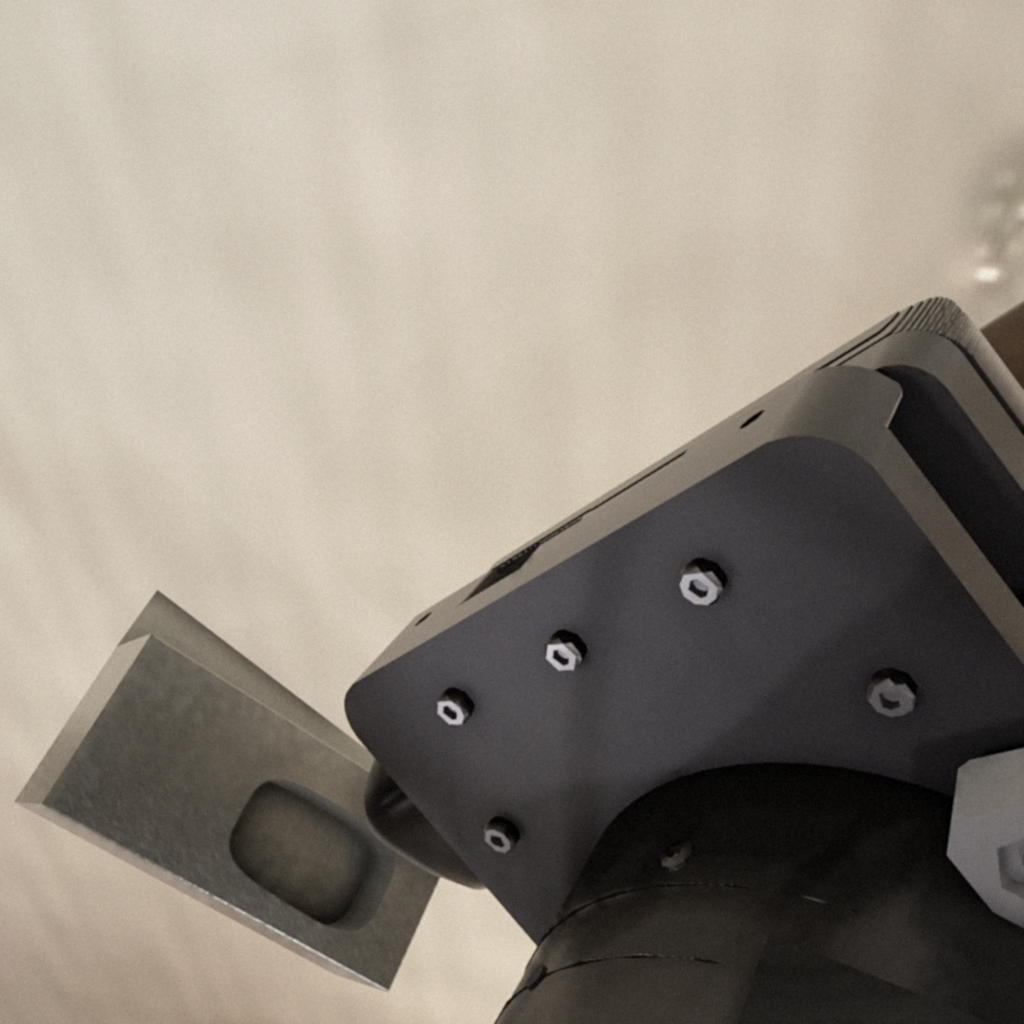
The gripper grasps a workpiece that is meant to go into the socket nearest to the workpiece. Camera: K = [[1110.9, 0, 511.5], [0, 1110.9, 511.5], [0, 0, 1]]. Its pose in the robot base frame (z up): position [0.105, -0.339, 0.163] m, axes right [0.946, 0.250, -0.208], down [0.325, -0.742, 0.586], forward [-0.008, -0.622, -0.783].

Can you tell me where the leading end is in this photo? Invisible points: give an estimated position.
(411, 831)

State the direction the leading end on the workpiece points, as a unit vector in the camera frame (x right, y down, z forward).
[-0.66, 0.50, 0.57]

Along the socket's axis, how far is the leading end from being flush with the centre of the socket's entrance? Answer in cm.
1.4 cm

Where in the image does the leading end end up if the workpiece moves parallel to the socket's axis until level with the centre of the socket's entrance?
(384, 829)

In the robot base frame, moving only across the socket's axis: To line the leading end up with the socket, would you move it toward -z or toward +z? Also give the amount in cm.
+z, 1.3 cm

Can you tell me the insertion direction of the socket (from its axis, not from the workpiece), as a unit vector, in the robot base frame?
[-0.47, -0.79, -0.40]

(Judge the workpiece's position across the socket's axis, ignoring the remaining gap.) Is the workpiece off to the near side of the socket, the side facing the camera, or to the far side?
far

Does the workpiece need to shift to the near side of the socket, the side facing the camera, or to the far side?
near

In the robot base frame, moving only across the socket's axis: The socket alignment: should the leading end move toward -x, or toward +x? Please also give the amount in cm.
-x, 1.3 cm

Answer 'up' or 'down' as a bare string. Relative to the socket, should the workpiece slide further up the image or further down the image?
down

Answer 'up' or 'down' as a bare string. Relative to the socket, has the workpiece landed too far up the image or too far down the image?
up

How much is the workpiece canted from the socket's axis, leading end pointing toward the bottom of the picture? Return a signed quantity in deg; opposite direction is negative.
21

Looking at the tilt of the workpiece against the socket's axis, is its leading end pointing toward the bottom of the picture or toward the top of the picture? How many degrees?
Down, 21°

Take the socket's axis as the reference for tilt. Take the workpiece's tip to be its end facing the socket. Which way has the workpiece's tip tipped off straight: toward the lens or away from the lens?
Toward the lens, by 9°.

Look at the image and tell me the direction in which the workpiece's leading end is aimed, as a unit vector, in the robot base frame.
[-0.47, -0.89, -0.02]

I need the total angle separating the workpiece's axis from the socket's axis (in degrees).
23°
